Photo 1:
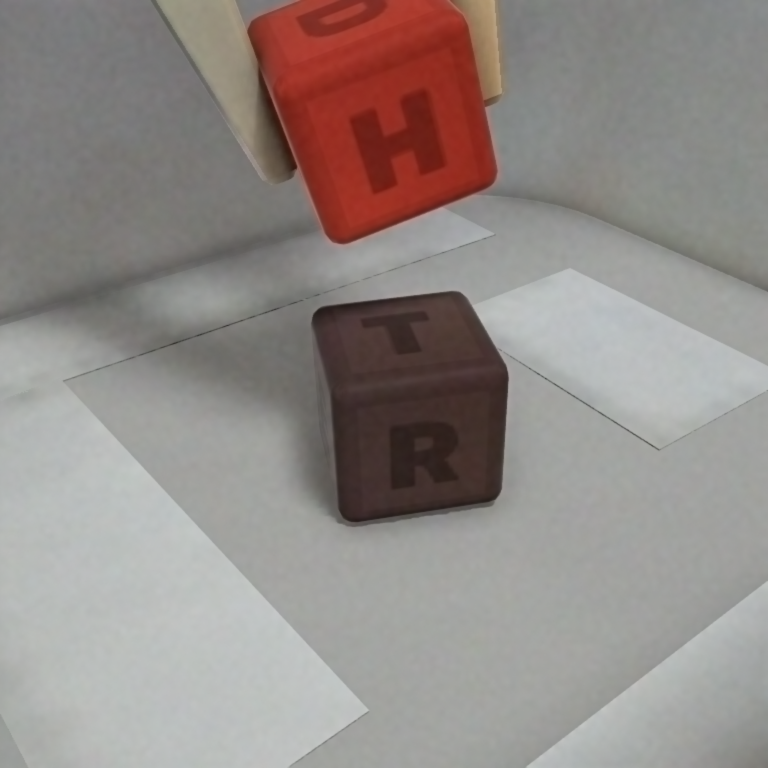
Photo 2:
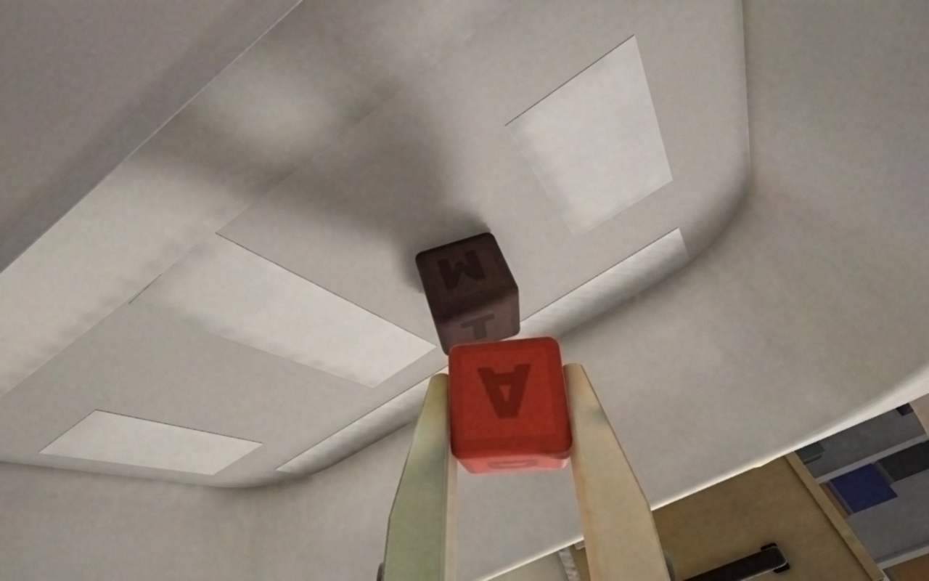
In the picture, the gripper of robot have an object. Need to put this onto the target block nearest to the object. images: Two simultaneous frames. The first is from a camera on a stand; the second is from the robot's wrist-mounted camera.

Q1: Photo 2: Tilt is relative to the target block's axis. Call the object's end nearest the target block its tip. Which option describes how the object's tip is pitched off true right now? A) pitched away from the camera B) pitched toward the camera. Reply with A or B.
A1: B
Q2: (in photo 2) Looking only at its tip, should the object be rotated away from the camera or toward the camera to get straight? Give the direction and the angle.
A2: Away from the camera, 6°
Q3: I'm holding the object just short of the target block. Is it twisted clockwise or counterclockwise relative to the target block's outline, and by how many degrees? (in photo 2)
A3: Counterclockwise, 3 degrees.
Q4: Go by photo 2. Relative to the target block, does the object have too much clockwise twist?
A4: No.
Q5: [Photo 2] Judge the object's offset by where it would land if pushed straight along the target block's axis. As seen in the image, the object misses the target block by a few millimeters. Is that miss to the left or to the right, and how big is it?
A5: To the right, 4.3 mm
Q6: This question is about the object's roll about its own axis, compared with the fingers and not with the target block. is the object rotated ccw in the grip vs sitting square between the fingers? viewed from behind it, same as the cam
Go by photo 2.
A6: yes
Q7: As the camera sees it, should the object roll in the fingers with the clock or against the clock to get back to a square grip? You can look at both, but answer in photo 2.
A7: with the clock
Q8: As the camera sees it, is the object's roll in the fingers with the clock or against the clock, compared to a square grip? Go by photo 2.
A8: against the clock
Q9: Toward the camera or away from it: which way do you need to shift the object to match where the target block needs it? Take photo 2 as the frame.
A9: Away
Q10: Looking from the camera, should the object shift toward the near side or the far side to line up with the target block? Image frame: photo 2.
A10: Far side
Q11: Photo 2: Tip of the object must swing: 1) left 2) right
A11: 1
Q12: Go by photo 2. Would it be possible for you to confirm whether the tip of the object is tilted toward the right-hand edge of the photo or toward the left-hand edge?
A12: It is tilted toward the right-hand edge.
